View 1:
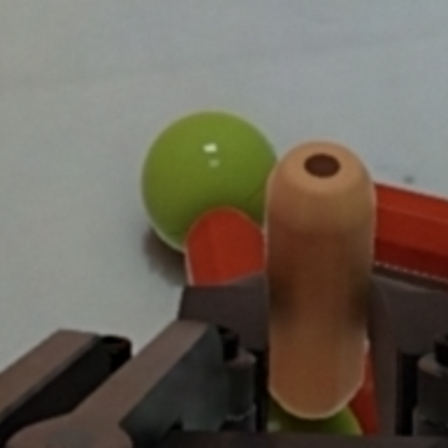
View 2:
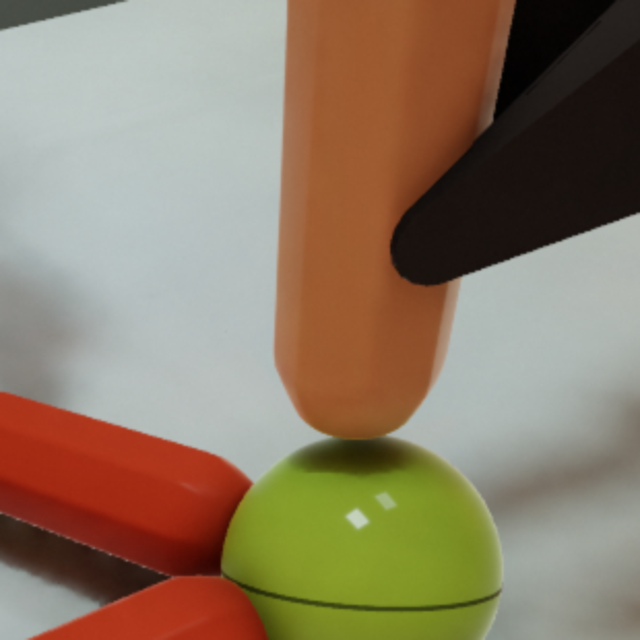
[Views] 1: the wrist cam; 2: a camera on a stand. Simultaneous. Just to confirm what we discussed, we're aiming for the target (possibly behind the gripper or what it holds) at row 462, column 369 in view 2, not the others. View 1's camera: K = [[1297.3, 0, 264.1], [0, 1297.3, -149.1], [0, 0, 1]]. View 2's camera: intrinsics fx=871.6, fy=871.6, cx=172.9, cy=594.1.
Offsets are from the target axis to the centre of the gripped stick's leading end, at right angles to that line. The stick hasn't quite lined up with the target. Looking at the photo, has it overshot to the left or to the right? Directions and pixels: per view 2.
It has overshot to the left.

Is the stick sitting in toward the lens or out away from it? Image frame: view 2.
out

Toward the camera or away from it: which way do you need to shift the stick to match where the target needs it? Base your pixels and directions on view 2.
Toward

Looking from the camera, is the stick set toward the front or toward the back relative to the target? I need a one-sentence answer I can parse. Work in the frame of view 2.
It is set toward the back.

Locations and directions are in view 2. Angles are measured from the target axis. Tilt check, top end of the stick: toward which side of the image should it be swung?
Left

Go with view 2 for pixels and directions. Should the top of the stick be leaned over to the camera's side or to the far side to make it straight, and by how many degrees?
To the camera's side, 2 degrees.

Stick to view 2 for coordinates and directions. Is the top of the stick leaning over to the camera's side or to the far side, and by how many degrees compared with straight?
To the far side, 2 degrees.

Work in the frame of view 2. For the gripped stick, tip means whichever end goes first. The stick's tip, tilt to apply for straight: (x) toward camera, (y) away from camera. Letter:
y
